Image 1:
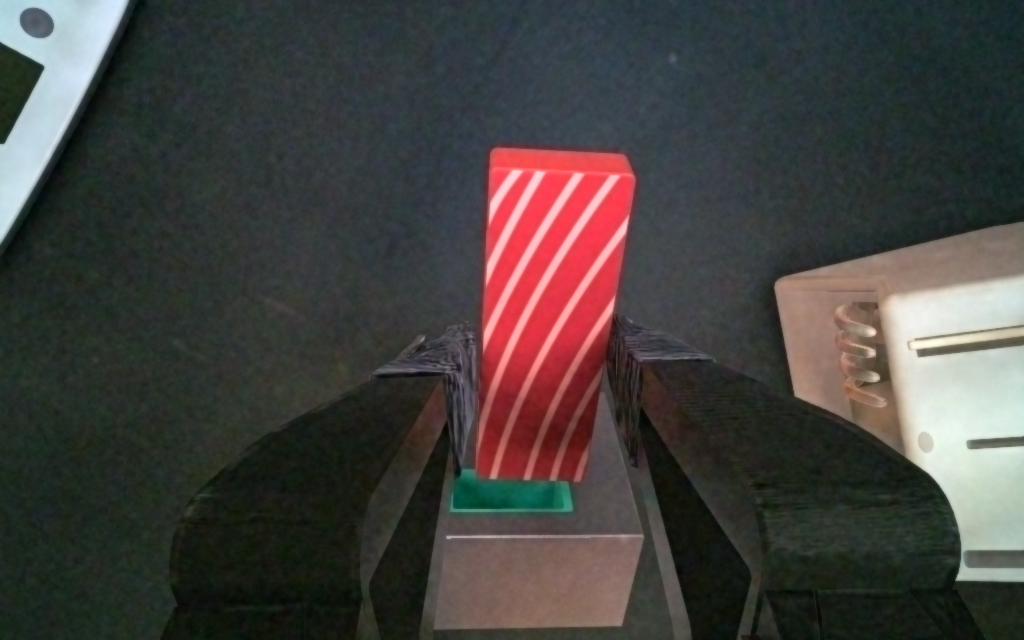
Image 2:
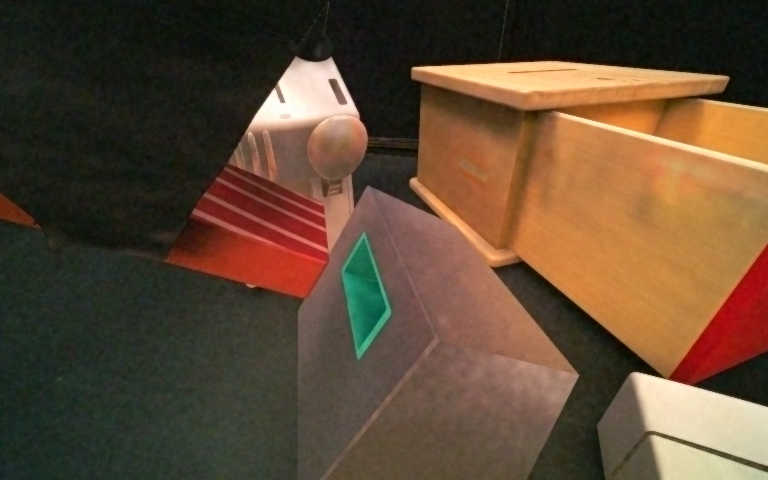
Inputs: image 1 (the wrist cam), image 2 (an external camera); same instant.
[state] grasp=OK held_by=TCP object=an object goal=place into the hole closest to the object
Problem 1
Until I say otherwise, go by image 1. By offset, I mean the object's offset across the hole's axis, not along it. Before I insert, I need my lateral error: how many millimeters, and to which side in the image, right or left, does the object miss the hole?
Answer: 5 mm, right

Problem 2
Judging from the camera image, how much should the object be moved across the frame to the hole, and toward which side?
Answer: 5 mm toward the left

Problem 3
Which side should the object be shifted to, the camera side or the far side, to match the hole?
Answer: The far side, 4 mm.

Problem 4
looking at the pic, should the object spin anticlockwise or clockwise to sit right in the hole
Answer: anticlockwise
